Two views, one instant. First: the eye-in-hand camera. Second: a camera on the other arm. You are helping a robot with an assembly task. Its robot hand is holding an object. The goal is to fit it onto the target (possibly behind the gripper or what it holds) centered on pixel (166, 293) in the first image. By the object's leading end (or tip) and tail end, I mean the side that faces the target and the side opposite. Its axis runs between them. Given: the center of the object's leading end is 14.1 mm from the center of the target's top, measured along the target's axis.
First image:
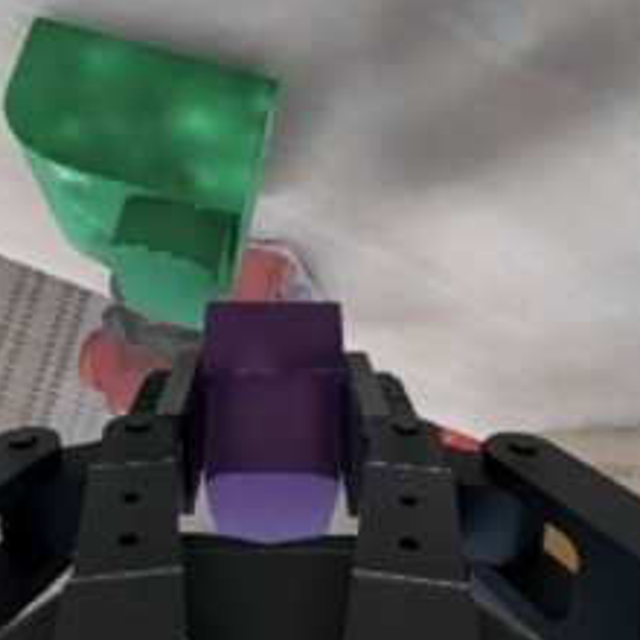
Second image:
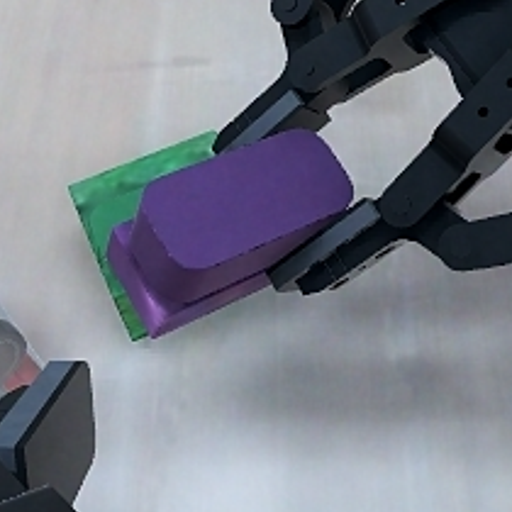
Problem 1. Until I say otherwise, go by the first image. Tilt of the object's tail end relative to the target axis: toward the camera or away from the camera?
toward
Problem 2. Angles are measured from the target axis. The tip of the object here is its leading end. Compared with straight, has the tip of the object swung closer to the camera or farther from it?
farther
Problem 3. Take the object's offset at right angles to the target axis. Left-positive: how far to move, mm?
33 mm
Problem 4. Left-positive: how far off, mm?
-33 mm
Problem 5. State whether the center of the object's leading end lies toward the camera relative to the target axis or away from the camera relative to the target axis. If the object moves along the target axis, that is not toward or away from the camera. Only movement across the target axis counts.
toward
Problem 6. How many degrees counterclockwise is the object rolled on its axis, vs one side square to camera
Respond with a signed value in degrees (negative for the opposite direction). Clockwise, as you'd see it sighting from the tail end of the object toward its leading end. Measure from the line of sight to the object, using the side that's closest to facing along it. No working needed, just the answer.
0
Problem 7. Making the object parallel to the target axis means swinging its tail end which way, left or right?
left
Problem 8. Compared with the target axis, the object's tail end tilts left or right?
right
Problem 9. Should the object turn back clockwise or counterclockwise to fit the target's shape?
clockwise
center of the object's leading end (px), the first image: (272, 369)
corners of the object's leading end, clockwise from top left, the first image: (205, 300), (342, 301), (322, 419), (222, 418)
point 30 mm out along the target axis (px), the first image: (135, 399)
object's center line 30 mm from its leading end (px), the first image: (272, 479)
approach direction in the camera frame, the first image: [0.23, -0.93, 0.27]
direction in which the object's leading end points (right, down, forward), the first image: [0.01, -0.86, 0.51]
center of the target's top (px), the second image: (173, 208)
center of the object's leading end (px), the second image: (217, 257)
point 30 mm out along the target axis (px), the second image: (160, 154)
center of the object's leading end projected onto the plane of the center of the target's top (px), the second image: (221, 279)
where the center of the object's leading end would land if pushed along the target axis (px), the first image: (284, 319)
